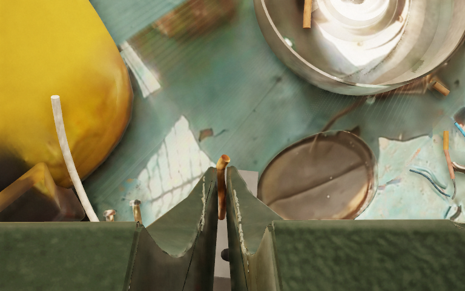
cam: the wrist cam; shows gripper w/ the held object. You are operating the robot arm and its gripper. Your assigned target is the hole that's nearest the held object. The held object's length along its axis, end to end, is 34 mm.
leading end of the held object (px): (221, 217)
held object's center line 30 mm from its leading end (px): (221, 164)
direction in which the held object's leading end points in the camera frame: [-0.02, 0.76, 0.64]
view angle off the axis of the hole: 34°
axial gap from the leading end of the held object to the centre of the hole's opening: 23.1 mm
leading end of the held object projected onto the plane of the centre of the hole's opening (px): (220, 249)
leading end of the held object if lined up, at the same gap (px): (231, 222)
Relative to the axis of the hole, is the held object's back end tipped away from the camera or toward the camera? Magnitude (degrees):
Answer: away, 1°
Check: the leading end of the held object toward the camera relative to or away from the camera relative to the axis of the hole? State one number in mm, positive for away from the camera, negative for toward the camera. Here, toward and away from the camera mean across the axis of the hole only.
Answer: +2.6
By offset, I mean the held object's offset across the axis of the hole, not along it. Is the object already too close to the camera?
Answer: No
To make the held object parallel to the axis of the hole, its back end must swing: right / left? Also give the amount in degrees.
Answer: right, 1°
